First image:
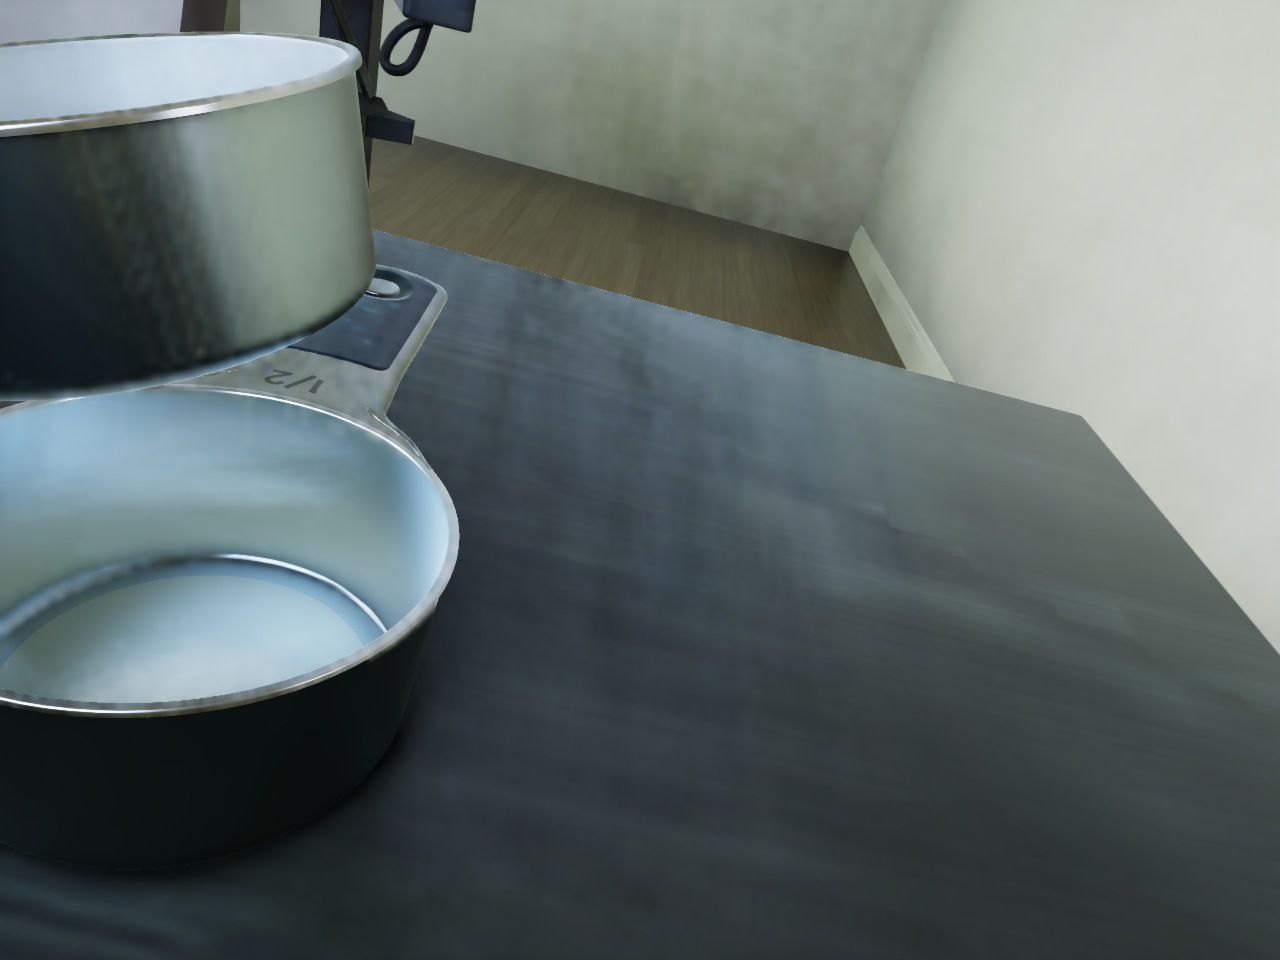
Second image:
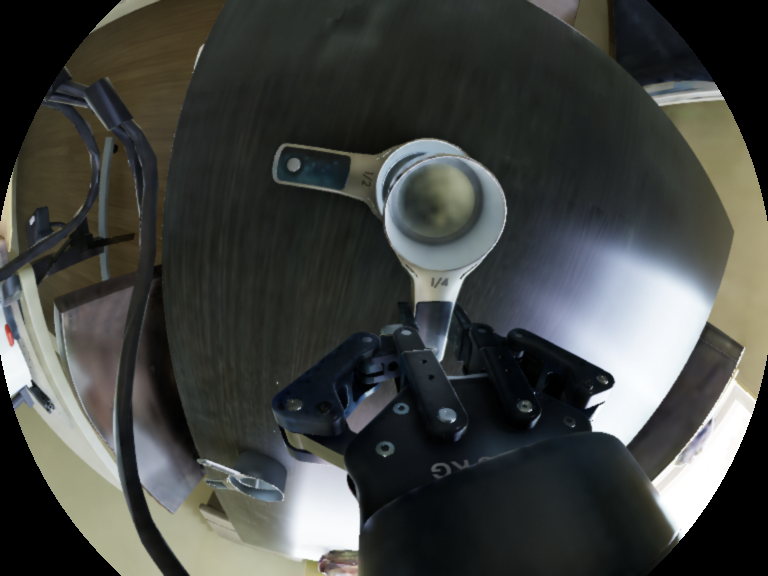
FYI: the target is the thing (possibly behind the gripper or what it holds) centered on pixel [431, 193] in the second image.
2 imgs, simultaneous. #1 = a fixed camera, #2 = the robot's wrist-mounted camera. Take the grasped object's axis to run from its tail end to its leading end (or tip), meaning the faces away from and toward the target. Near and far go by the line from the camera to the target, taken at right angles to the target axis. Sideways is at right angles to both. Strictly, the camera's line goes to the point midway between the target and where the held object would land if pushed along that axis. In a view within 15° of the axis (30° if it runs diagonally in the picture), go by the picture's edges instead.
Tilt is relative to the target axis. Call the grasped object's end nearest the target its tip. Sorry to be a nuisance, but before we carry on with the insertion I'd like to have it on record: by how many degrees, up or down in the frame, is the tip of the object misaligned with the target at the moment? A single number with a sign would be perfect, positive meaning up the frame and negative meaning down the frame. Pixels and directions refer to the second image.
+14.9°

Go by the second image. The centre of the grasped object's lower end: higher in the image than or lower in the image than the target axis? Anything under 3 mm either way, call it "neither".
Lower

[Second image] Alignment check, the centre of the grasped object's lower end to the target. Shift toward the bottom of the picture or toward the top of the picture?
Up

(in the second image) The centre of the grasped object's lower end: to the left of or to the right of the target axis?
Left

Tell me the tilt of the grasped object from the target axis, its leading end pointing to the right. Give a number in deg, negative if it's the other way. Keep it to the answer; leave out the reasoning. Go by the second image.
0.3
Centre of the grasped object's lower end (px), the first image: (150, 301)
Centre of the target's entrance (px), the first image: (189, 508)
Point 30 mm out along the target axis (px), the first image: (184, 303)
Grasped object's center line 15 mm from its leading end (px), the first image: (106, 174)
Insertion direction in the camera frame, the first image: [-0.24, 0.83, 0.50]
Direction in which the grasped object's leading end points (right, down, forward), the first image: [0.02, 0.83, 0.55]
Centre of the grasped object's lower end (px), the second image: (436, 201)
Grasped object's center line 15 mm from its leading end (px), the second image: (442, 210)
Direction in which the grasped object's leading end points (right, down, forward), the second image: [-0.01, -0.58, 0.81]
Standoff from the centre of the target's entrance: 29 mm
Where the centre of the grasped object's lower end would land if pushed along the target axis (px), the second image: (427, 199)
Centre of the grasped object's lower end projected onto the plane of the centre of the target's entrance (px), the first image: (159, 496)
